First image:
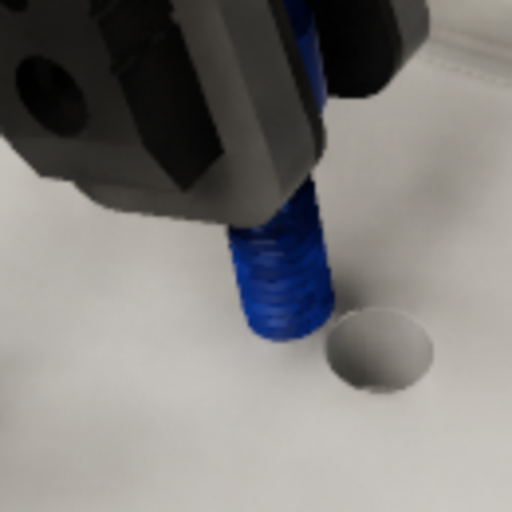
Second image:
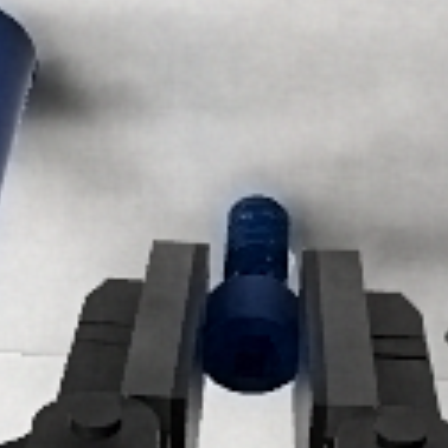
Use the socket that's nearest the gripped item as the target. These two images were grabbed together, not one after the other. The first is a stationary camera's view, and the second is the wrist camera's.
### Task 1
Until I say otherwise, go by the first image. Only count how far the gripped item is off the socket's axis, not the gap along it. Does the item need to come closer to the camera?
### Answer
Yes.

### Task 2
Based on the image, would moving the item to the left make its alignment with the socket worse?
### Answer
Yes

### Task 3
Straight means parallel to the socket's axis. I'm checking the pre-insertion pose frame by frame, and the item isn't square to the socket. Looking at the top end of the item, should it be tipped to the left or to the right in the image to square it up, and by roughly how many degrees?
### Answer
To the right, about 6°

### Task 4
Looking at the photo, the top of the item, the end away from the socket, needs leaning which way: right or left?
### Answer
right
